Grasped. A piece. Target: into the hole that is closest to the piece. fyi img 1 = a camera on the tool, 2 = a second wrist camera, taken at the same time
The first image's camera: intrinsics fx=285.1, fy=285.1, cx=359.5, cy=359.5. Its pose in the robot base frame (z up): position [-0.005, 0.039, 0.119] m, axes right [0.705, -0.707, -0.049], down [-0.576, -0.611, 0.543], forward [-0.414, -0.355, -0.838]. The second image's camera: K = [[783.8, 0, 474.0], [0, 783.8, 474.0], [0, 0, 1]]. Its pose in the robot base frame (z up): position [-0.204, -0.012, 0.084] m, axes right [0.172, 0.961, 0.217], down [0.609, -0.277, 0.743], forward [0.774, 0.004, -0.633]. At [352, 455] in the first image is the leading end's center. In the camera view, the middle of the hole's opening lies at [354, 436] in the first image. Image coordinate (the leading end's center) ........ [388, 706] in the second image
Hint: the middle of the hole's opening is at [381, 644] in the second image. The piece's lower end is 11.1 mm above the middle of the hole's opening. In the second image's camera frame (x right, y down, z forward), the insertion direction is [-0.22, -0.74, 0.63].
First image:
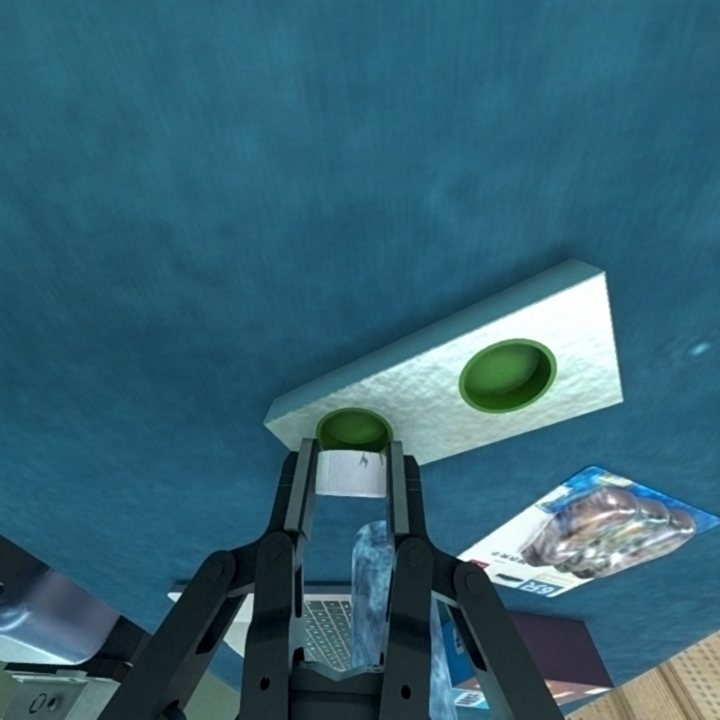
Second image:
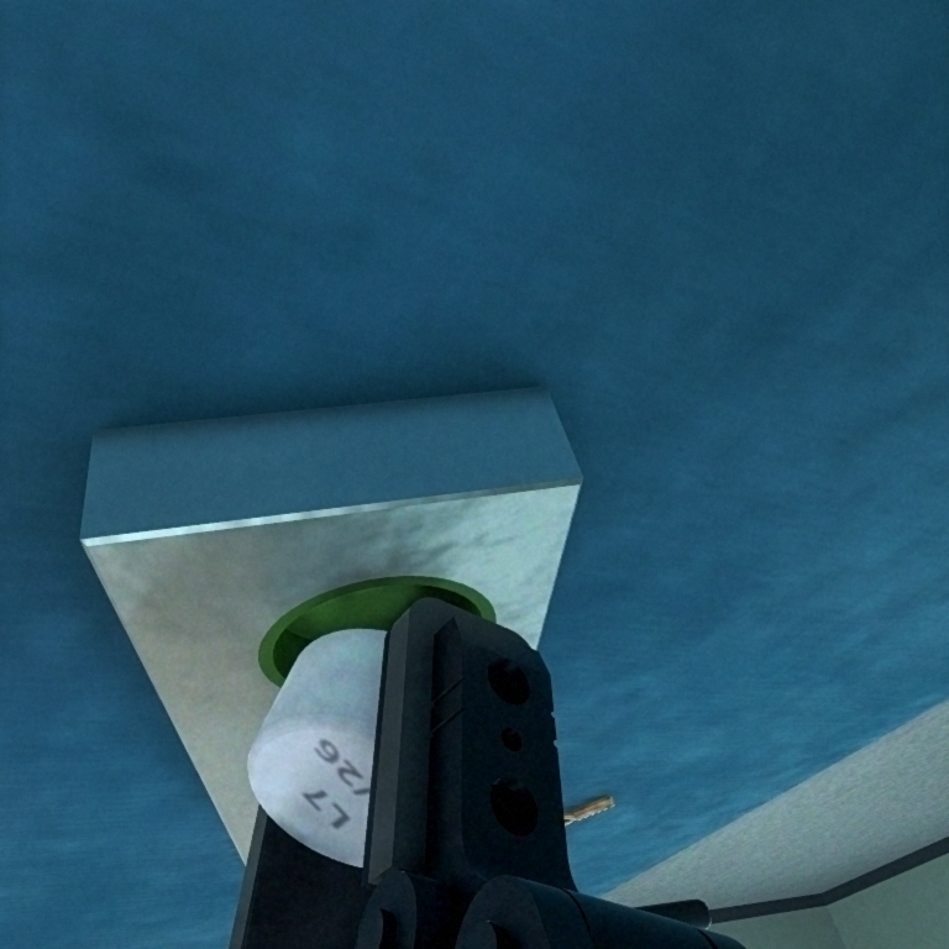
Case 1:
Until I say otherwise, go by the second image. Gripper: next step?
Swing the piece's rear end 25° right and 19° to the far side, pivoting on its leading end. Then guide it straight in.

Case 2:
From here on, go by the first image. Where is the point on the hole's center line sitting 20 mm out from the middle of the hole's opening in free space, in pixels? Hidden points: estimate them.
[351, 470]

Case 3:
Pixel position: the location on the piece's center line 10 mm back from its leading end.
[351, 478]

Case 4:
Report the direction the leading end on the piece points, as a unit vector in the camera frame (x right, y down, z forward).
[0.05, -0.90, 0.44]

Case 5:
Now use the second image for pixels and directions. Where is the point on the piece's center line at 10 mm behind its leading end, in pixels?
[366, 758]

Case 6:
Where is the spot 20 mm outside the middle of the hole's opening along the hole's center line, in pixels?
[400, 762]

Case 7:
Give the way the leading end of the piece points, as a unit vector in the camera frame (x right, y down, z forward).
[0.23, -0.51, 0.83]

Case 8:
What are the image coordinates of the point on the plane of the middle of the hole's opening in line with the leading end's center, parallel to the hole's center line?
[378, 643]

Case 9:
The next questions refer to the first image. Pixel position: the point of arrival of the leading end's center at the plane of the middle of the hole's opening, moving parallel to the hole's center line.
[354, 437]
